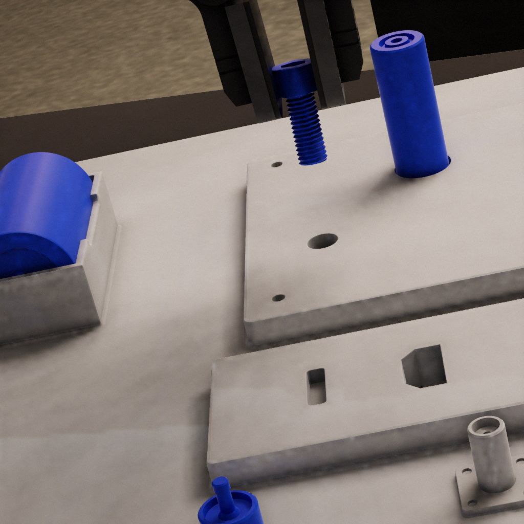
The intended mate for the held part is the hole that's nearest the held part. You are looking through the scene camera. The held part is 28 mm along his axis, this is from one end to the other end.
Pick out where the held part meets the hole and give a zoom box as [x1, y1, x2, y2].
[160, 20, 440, 300]
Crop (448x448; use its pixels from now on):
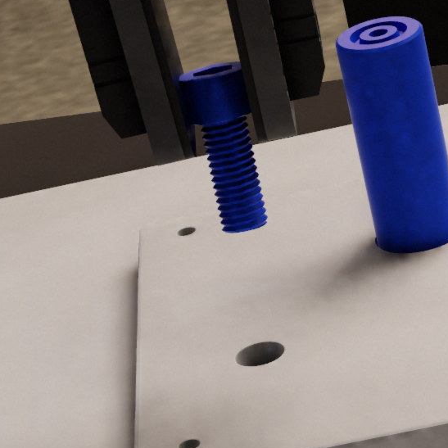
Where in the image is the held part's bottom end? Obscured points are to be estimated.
(245, 226)
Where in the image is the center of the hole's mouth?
(259, 353)
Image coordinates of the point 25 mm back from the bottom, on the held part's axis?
(216, 87)
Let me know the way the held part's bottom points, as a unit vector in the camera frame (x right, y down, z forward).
[0.21, 0.94, 0.27]
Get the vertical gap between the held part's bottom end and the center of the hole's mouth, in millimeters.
26 mm
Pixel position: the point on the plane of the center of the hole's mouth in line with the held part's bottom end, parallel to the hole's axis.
(276, 356)
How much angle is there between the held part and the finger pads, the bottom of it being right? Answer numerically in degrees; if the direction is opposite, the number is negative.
-1
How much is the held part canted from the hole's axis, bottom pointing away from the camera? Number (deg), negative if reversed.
-11
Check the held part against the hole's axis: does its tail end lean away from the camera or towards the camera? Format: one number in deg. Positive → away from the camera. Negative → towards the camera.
+11
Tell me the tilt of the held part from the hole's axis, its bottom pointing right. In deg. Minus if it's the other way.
-1
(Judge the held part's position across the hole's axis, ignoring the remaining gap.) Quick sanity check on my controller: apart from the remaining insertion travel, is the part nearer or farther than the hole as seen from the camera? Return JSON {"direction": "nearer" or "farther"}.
{"direction": "nearer"}
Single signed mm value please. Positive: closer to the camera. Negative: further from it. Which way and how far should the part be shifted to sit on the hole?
-3
